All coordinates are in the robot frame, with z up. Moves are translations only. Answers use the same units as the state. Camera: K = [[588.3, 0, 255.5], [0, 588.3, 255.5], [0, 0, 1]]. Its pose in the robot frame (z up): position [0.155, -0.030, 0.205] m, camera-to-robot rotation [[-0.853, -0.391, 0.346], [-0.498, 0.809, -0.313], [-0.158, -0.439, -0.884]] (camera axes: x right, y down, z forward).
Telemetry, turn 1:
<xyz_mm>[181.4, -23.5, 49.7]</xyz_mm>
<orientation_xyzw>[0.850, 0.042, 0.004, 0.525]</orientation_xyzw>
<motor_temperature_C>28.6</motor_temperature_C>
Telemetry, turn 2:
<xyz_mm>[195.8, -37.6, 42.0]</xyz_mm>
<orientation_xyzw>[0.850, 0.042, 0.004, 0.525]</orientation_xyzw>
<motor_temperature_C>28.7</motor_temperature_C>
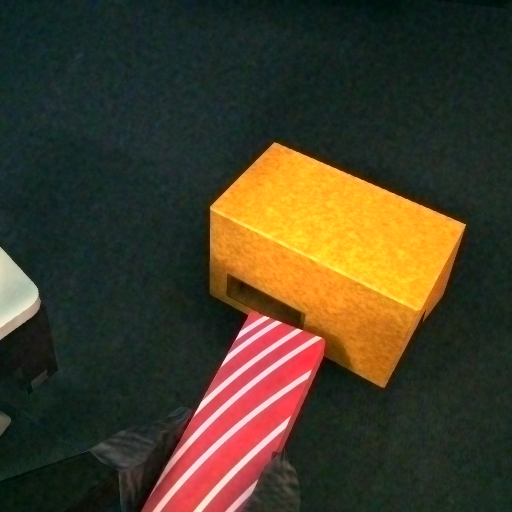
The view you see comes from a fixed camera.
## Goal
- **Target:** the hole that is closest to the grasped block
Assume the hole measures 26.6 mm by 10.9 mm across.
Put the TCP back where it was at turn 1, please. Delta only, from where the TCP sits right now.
[-14.4, 14.1, 7.7]
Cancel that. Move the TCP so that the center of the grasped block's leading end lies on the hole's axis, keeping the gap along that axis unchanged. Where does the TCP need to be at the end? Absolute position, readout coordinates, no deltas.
[208.5, -36.9, 40.0]
